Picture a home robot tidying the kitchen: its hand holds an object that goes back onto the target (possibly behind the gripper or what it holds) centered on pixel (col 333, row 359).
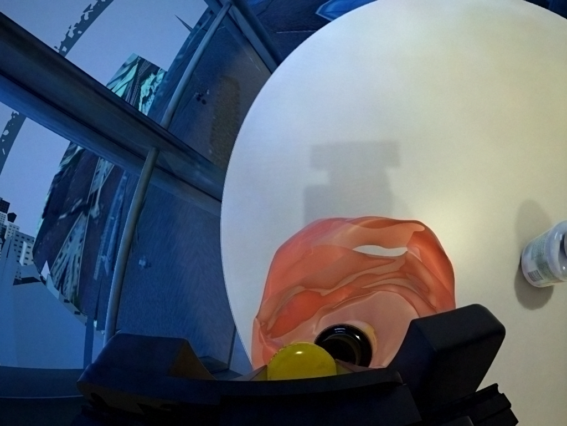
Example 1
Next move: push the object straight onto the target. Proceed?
No. Tilt the object's rear end 21 degrees to the left, pivoting on its leading end. Shift the object 11 mm to the right and 2 mm toward the top of the picture. Then push it straight on.
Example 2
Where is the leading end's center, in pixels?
(301,373)
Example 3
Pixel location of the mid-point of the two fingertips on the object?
(299,368)
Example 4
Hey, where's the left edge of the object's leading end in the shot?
(268,373)
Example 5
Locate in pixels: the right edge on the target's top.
(356,359)
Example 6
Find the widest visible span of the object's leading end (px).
67 px
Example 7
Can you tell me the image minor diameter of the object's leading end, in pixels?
62 px
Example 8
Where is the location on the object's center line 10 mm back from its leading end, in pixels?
(302,377)
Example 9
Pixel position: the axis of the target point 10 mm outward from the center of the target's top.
(330,362)
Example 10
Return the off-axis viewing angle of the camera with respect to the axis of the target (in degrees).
17 degrees
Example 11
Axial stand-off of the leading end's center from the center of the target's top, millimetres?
38 mm
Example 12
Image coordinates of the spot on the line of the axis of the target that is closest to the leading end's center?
(319,371)
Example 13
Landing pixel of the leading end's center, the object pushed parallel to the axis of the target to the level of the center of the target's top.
(319,362)
